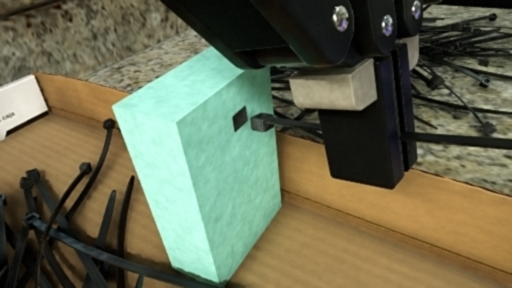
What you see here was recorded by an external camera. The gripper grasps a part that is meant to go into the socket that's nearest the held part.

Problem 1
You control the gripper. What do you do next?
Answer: Tilt the part's tail end 4° toward the bottom of the picture and 14° further from the camera, pivoting on its leading end. Roll it 9° anticlockwise, as seen from its tail end. Move the part 2.1 mm further from the camera. Then push it straight in.
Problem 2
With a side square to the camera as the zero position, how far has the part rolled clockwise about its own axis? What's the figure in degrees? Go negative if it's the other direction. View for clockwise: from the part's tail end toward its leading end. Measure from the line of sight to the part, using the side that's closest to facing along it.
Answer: -24
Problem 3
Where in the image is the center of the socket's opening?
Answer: (240, 118)
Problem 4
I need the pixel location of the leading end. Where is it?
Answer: (255, 120)
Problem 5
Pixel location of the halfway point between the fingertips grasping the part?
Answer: (372, 168)
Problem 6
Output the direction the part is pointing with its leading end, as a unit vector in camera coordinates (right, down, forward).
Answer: [-0.73, -0.14, 0.67]
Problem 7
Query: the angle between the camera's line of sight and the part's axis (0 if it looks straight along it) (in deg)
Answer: 47
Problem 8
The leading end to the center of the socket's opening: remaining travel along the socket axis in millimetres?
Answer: 8.2 mm
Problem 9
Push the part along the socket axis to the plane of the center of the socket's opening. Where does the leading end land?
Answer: (237, 116)
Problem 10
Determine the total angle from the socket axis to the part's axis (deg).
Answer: 14
